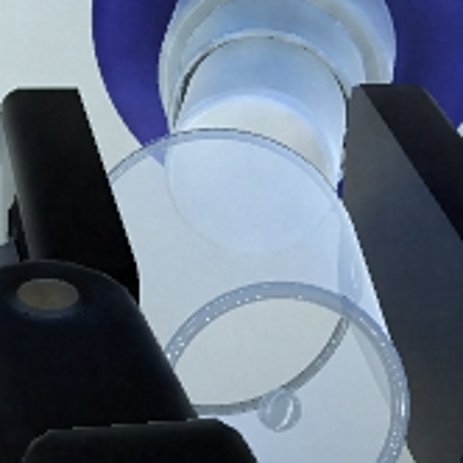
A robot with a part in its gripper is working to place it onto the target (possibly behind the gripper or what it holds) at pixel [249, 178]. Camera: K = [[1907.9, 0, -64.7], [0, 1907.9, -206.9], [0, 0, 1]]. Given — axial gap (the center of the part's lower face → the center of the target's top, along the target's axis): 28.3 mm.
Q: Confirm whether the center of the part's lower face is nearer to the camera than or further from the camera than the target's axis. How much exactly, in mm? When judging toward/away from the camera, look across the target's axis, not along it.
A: nearer, 2.0 mm

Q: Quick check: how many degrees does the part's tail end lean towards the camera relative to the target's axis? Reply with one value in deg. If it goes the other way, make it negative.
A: +9

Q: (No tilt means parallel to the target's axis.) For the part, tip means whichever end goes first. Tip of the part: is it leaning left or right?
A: Left.

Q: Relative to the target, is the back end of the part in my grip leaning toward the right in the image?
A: Yes
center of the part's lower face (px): (212, 270)
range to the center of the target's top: 20.2 cm
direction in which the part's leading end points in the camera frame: [-0.01, -0.07, 1.00]
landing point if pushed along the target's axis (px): (241, 156)
